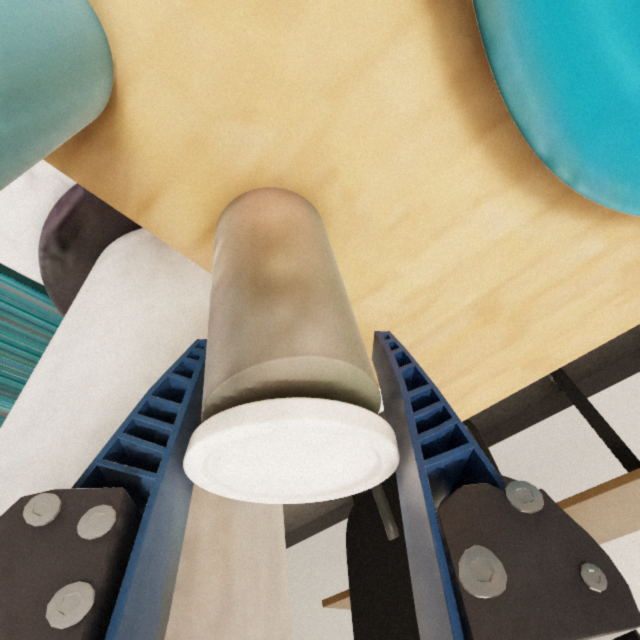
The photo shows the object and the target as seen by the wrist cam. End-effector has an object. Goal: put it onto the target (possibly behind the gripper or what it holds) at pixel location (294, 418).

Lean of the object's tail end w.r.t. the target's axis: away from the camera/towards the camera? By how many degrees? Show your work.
If it were straight, the object would be seen about 60° from end-on
It's seen about 67° from end-on
Its tail end leans 67 - 60 = 7° away from the camera, so its leading end points towards the camera
=> away, 7°
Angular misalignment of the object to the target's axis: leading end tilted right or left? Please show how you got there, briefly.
Leading end at x=293, y=447
10 mm back along its center line: x=293, y=498
If it were straight, that would be at x=299, y=496
The difference has a component of 6.3 px left
At about 5.33 px/mm, that's 6.3 / 5.33 = 1.2 mm
Its tail end leans asin(1.2 / 10) = 7° that way, so its leading end points right
=> right
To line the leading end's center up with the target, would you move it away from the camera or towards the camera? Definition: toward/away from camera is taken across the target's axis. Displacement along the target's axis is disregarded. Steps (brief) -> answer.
Leading end at x=293, y=447, target at x=294, y=418
Gap along the axis ≈ 5.6 mm
Pushed straight on, it lands at x=291, y=424
Its miss has a component of 5.3 px away from the camera
Scale that way ≈ 2.61 px/mm
Offset = 5.3 / 2.61 = 2.0 mm
=> towards
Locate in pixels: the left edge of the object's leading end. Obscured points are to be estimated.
x=191, y=452
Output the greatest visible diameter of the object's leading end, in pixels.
206 px
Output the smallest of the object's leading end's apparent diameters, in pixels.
87 px
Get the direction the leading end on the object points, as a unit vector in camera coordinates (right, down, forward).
[-0.04, -0.74, 0.67]
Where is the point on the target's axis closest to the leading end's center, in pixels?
x=297, y=442
